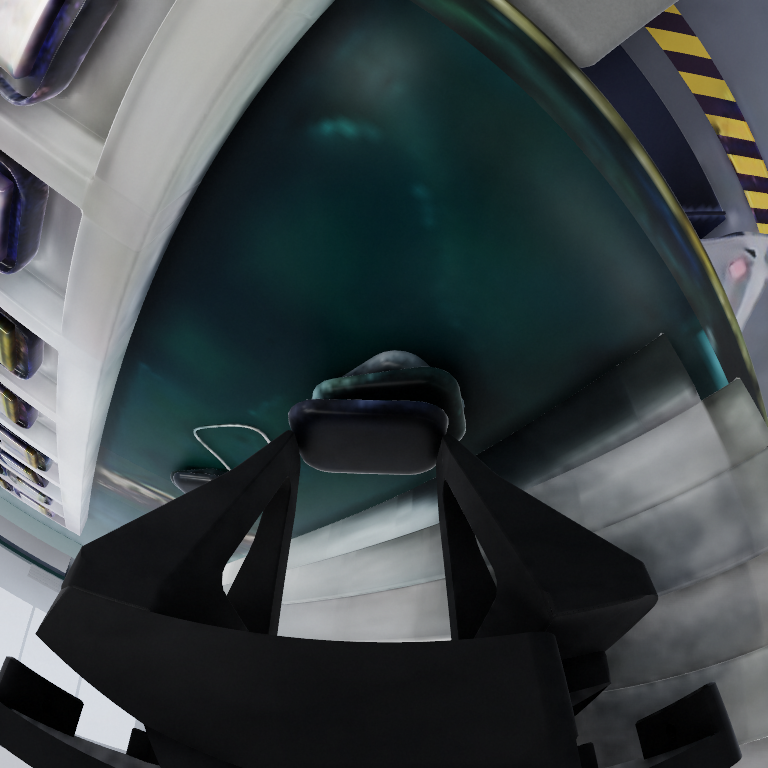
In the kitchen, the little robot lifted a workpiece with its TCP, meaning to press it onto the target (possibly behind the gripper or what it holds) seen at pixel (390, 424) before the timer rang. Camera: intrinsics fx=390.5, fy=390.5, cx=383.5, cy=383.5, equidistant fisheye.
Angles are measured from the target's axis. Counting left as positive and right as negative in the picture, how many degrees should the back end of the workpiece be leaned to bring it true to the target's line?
3°
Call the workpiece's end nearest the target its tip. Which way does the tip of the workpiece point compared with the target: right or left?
Left
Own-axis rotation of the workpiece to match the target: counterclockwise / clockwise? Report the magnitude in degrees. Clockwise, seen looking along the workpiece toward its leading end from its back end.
Counterclockwise, 15°
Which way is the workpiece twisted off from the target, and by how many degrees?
Clockwise, 15°
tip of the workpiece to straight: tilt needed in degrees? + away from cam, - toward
+3°
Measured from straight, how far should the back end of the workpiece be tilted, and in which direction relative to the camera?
3°, toward the camera
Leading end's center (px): (368, 438)
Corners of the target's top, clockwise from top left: (306, 395), (449, 377), (463, 449), (345, 459)
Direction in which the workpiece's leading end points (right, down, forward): [0.03, -0.76, 0.65]
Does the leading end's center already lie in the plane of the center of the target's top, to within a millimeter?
No
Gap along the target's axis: 6.3 mm
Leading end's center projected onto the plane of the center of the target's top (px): (370, 422)
